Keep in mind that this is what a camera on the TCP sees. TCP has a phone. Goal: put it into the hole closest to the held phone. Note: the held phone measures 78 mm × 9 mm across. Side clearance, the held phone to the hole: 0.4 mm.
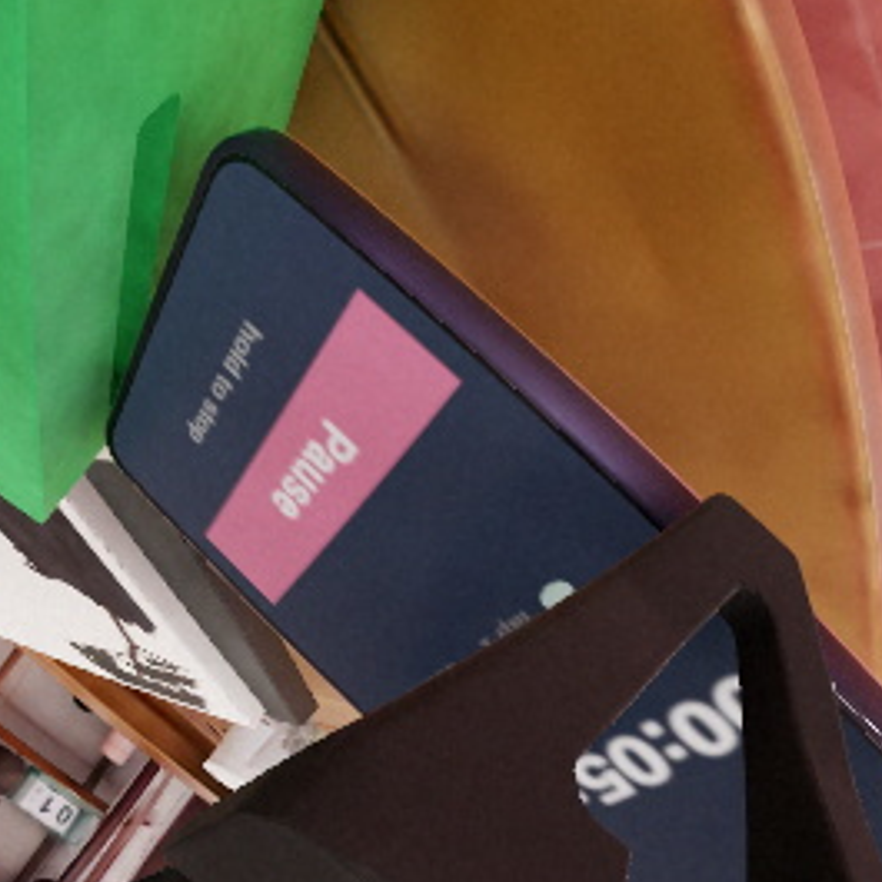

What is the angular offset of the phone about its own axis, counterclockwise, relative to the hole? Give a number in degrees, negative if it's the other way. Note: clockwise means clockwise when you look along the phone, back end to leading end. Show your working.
Across its leading end, its midline runs from (142, 311) to (179, 291)
Matched to the hole, that would run from (141, 315) to (180, 288)
So it's rolled about 13° clockwise
Answer: -13
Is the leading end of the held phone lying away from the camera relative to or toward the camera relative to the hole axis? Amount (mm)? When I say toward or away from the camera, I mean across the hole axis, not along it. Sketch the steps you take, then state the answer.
Leading end at (161, 301), hole at (136, 284)
Gap along the axis ≈ 4.2 mm
Pushed straight in, it lands at (139, 288)
Its miss has a component of 4.4 px away from the camera
Scale that way ≈ 1.72 px/mm
Offset = 4.4 / 1.72 = 2.6 mm
Answer: away, 2.6 mm
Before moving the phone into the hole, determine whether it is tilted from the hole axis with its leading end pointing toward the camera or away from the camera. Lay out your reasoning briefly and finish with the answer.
If it were straight, the phone would be seen about 76° from end-on
It's seen about 69° from end-on
Its back end leans 76 - 69 = 7° toward the camera, so its leading end points away from the camera
Answer: away
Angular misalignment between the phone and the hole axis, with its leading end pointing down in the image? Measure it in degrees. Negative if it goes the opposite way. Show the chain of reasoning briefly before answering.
Leading end at (161, 301)
50 mm back along its center line: (390, 523)
If it were straight, that would be at (431, 468)
The difference has a component of 66.7 px down in the image
At about 6.65 px/mm, that's 66.7 / 6.65 = 10.0 mm
Its back end leans asin(10.0 / 50) = 12° that way, so its leading end points up in the image
Answer: -12
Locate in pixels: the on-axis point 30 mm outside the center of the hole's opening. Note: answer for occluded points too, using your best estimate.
(298, 383)
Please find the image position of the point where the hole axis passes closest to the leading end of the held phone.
(159, 297)
